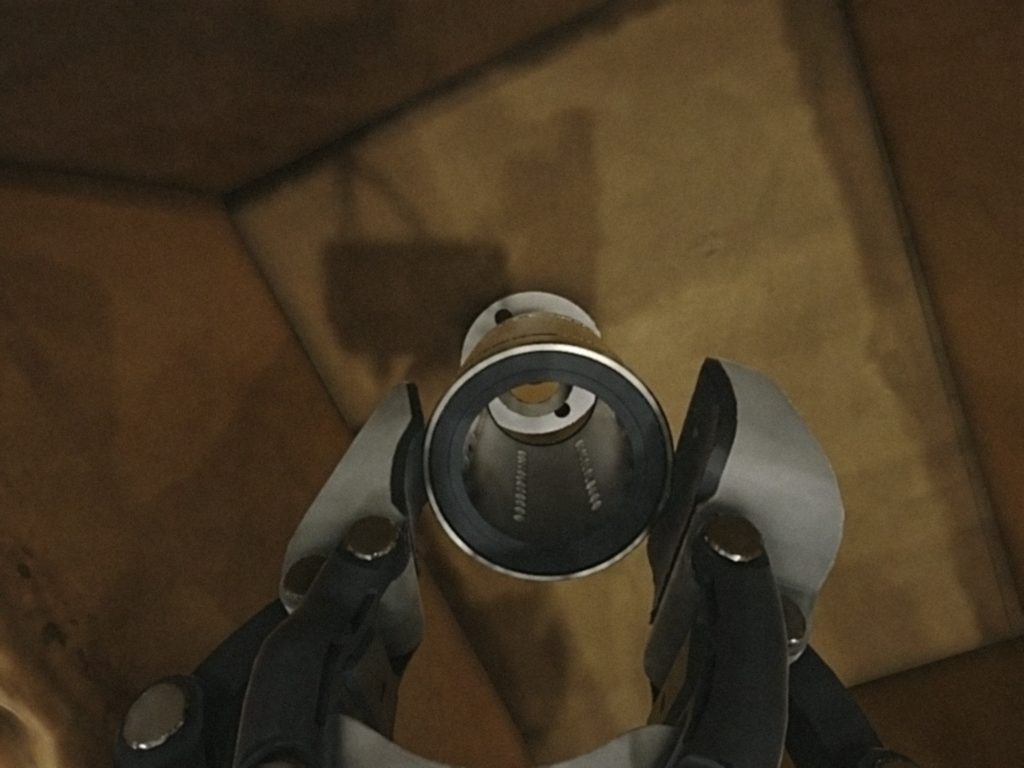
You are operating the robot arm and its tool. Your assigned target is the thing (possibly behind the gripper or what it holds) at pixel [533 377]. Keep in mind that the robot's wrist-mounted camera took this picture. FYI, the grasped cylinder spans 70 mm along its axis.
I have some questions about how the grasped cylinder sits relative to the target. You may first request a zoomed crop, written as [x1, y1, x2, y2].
[390, 290, 660, 560]
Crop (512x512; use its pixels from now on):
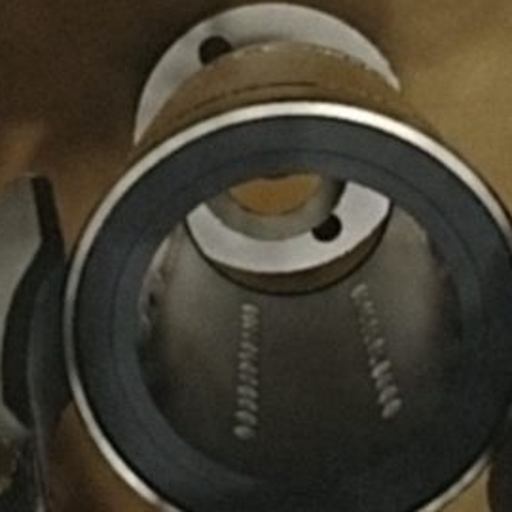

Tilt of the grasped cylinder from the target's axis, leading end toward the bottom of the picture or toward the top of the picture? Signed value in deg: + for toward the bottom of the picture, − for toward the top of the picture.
3

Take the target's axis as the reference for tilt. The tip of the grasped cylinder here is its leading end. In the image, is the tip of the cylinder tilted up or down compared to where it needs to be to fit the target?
down

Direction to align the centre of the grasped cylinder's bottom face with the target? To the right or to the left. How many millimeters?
3 mm left

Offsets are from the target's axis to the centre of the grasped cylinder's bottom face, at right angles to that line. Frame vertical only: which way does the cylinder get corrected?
Toward the top

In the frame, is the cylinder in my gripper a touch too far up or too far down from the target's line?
down

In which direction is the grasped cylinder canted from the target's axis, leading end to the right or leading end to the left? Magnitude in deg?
1° left

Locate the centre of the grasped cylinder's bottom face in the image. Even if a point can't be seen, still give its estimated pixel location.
[285, 192]

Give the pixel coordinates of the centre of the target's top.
[271, 166]

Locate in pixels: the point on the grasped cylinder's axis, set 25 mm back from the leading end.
[288, 229]

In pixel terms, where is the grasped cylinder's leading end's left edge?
[136, 190]

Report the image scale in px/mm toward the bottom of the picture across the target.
5.4

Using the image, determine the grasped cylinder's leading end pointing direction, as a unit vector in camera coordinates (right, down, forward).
[0.03, -0.21, 0.98]

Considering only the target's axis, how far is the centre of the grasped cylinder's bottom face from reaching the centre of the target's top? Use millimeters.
Can't tell exactly from nearly end-on: probably 0 to 20 mm. A look from the side would settle it.

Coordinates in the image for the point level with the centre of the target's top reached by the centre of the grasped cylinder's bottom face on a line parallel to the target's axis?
[285, 175]

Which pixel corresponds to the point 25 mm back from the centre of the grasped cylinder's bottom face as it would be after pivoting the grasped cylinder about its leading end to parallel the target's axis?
[287, 237]
